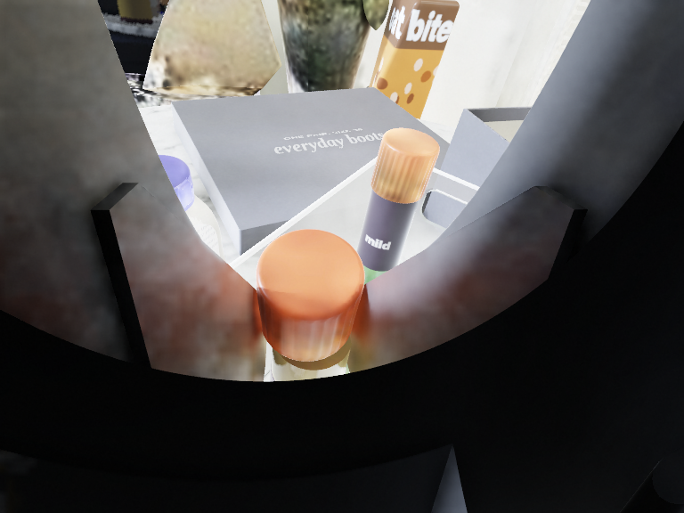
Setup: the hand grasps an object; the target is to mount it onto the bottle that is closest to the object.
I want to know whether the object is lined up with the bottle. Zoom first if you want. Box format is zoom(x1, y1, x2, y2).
zoom(240, 200, 420, 380)
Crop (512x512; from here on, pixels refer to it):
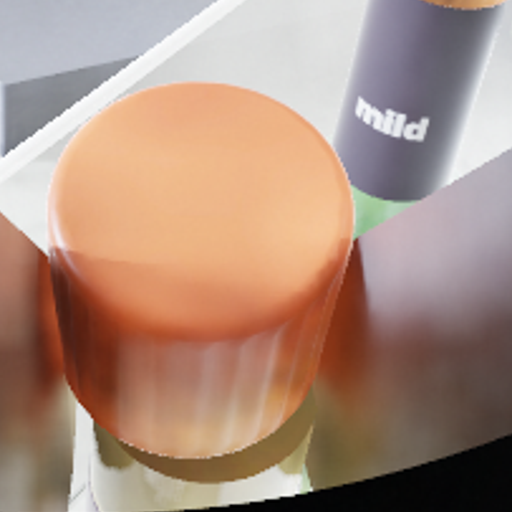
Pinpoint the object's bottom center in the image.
[192, 332]
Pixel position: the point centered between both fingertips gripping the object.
[173, 322]
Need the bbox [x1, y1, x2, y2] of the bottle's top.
[96, 293, 319, 482]
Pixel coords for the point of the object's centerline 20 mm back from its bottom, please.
[203, 207]
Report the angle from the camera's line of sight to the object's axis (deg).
27.9°
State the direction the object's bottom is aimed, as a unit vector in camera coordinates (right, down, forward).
[-0.11, 0.59, 0.80]
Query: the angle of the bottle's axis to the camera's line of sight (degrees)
35.6°
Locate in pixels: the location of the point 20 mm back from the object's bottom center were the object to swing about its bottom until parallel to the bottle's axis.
[210, 172]
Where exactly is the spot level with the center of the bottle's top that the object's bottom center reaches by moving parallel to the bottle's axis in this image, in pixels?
[189, 357]
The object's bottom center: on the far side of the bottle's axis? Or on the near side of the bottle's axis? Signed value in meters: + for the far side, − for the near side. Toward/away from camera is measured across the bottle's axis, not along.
+0.0024
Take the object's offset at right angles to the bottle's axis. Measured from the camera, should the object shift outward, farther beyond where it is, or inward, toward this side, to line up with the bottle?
Inward
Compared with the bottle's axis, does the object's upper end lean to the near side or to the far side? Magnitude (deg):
Near side, 10.0°
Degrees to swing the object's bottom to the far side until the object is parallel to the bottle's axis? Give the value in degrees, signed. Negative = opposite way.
-10.0
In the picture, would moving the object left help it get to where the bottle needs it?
No
